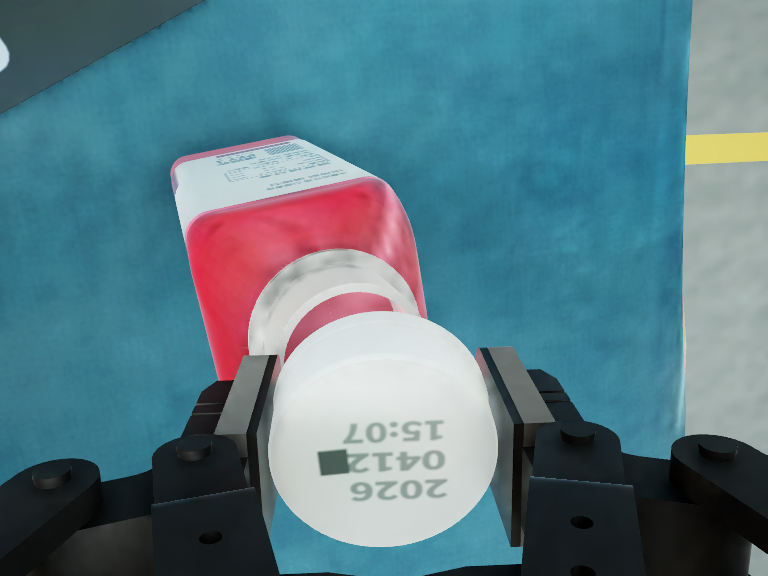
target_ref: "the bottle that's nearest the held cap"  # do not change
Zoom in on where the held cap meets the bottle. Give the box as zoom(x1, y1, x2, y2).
zoom(160, 216, 520, 576)
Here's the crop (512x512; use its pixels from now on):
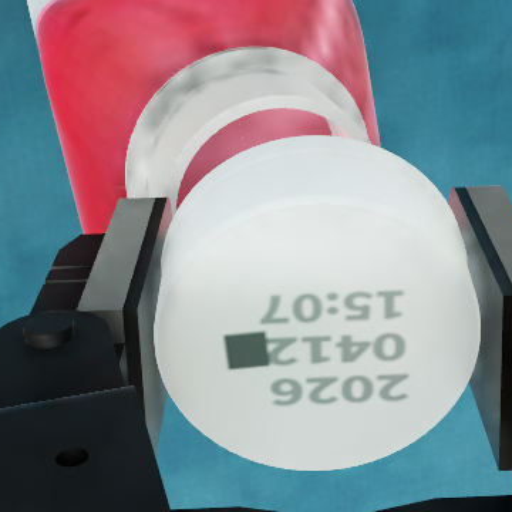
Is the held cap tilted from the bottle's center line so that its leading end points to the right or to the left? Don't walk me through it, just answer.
Right
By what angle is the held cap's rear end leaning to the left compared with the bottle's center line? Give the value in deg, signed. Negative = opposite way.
14
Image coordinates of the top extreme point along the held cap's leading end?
(314, 134)
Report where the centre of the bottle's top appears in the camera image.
(276, 205)
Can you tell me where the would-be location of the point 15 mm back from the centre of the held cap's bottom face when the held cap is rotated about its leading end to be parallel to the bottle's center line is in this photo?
(347, 320)
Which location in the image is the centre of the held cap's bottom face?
(313, 270)
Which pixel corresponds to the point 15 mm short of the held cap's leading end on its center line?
(318, 337)
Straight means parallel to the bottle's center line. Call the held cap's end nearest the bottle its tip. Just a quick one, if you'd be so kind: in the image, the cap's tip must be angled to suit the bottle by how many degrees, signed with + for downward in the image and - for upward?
+8°
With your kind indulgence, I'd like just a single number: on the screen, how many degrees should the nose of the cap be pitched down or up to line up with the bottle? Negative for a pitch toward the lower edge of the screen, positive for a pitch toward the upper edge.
-8°
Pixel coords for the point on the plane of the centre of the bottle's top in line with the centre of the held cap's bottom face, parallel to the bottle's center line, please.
(278, 219)
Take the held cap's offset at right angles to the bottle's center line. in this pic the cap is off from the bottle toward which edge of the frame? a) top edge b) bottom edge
b
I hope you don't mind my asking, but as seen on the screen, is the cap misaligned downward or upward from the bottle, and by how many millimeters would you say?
Downward, 2.3 mm
